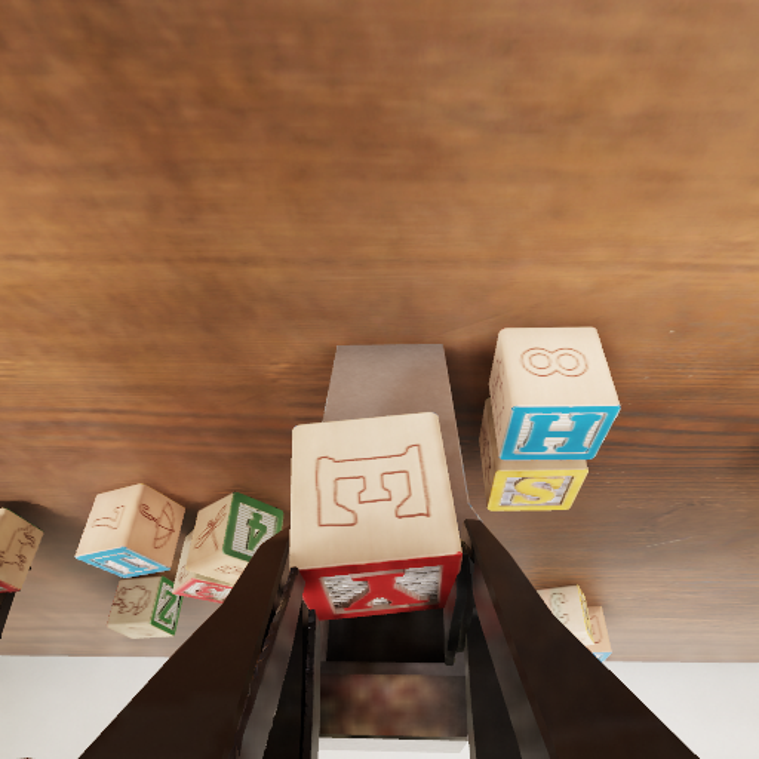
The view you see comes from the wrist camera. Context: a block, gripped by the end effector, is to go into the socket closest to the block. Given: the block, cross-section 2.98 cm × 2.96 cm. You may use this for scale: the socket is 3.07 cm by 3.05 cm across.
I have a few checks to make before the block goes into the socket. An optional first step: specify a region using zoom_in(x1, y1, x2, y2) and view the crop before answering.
zoom_in(190, 400, 500, 710)
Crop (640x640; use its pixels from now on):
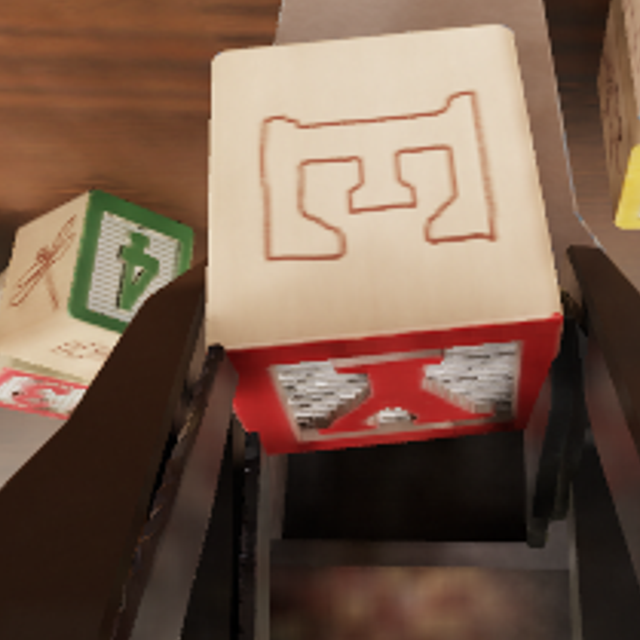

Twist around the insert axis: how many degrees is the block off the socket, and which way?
6°, counterclockwise

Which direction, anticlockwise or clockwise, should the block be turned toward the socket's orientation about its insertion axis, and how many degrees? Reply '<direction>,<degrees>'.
clockwise,6

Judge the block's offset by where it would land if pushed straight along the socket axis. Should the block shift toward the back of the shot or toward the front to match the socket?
Toward the front

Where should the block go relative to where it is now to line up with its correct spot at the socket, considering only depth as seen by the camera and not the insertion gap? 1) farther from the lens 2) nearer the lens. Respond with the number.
2

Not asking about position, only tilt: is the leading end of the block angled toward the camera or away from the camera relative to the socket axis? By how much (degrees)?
0°

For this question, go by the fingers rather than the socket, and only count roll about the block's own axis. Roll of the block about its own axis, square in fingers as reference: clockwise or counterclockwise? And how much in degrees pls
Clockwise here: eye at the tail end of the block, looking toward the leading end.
counterclockwise, 6°
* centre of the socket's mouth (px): (405, 391)
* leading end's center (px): (390, 301)
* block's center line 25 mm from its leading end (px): (375, 196)
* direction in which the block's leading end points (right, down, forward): [0.06, 0.62, 0.78]
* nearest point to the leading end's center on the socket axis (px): (401, 360)
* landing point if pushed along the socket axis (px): (395, 334)
